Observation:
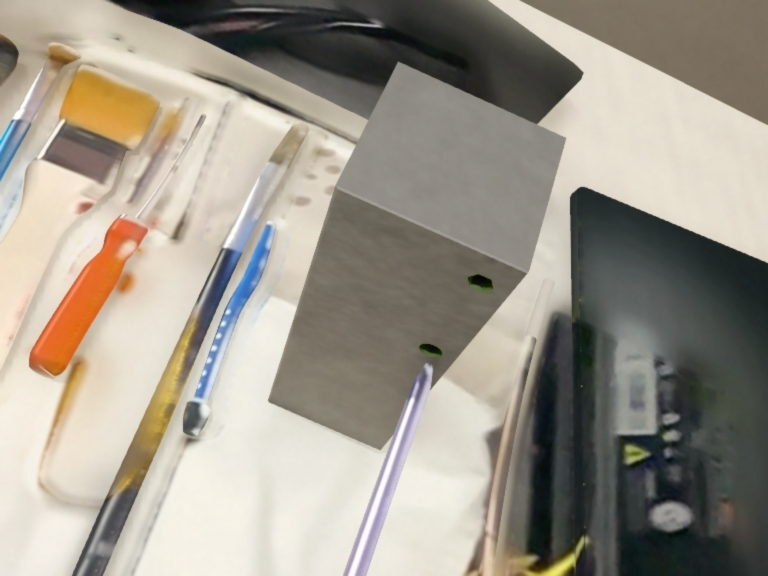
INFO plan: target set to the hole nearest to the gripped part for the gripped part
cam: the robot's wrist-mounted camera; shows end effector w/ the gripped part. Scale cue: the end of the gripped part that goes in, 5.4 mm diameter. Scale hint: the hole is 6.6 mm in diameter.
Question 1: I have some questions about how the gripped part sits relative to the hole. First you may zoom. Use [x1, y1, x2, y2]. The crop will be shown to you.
[340, 290, 490, 440]
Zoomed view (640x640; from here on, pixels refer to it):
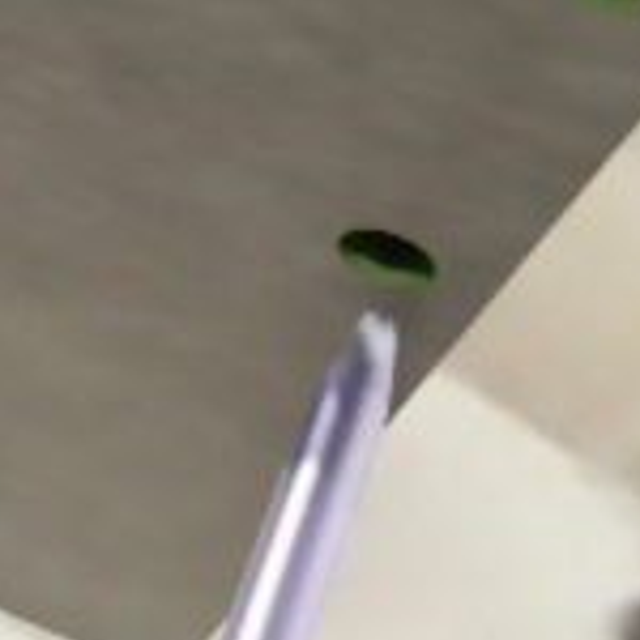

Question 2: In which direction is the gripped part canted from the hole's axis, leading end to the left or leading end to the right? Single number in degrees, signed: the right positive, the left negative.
0.5

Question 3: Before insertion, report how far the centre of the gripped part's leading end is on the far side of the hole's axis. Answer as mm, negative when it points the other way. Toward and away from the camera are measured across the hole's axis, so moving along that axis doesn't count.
8.2

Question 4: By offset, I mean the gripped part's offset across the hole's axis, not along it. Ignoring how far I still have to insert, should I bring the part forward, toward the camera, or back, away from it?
I should bring it forward.

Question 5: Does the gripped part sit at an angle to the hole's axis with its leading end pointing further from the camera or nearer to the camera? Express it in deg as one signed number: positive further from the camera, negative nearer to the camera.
-0.1

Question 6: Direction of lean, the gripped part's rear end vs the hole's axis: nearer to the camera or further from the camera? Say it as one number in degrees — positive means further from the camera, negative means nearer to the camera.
0.1
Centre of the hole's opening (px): (387, 258)
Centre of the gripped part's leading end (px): (381, 320)
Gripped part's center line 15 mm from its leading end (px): (312, 513)
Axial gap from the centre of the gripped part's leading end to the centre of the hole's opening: 0.1 mm
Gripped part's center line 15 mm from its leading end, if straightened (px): (314, 514)
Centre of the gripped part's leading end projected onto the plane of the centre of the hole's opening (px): (381, 319)
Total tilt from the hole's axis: 0.5°
